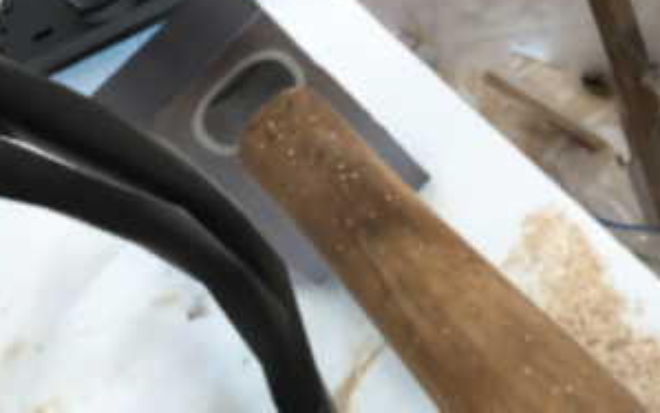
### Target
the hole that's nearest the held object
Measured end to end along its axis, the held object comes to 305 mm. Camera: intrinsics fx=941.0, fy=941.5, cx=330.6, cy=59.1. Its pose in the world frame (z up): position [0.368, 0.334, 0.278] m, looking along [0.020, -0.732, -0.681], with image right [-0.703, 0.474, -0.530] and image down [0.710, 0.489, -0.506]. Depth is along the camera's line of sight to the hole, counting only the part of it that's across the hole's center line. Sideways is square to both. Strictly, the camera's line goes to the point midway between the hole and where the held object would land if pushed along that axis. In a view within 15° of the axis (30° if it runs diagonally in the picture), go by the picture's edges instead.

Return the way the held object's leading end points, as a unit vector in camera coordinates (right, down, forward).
[-0.45, -0.38, 0.81]

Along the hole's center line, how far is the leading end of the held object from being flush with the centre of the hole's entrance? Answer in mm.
17 mm

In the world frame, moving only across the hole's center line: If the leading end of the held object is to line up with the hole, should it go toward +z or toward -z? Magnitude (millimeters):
-z, 2 mm

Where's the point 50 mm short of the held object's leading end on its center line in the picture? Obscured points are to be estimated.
[356, 215]

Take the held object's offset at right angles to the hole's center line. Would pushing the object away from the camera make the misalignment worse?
No

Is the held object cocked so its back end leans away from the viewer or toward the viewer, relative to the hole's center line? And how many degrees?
toward, 8 deg

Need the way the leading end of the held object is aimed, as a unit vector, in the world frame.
[0.06, -0.99, -0.13]

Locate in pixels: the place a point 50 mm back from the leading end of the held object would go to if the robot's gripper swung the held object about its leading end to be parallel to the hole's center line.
[361, 235]

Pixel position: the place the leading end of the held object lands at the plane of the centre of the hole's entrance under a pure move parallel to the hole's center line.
[251, 96]

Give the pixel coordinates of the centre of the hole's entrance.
[250, 103]

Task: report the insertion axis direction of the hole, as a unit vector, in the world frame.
[0.00, -1.00, 0.00]

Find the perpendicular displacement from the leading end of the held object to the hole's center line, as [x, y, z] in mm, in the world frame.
[1.9, 0.0, -1.5]

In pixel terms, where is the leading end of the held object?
[275, 127]
